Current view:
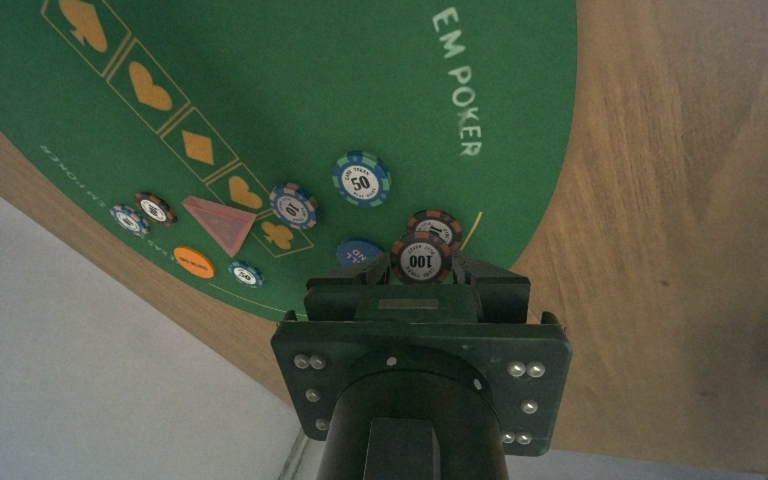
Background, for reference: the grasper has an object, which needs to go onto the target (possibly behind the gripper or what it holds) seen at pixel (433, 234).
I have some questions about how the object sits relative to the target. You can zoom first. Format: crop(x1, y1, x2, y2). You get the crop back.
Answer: crop(370, 160, 520, 310)
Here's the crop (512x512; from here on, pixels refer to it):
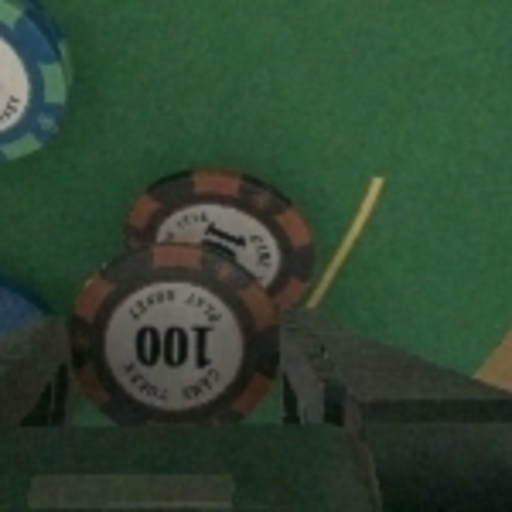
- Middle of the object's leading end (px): (173, 340)
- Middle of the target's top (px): (216, 253)
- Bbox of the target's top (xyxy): [122, 176, 315, 322]
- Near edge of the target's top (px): (239, 180)
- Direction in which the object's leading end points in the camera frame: [0.14, -0.30, 0.94]
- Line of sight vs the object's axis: 21 degrees
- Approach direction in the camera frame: [0.30, -0.66, 0.69]
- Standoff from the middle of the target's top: 26.1 mm
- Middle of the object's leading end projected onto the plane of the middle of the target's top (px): (201, 251)
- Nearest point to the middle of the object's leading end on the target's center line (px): (190, 343)
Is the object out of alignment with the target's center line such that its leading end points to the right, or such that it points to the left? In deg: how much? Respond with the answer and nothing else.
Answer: Left, 5 degrees
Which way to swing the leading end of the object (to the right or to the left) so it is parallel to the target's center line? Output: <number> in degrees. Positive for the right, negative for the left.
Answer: 5
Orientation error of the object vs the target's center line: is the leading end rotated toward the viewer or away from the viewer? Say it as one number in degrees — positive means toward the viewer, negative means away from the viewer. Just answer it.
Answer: -26
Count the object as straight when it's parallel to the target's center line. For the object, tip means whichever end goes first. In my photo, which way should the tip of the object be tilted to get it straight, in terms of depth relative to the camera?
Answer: Toward the camera
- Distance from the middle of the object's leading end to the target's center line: 3.2 mm
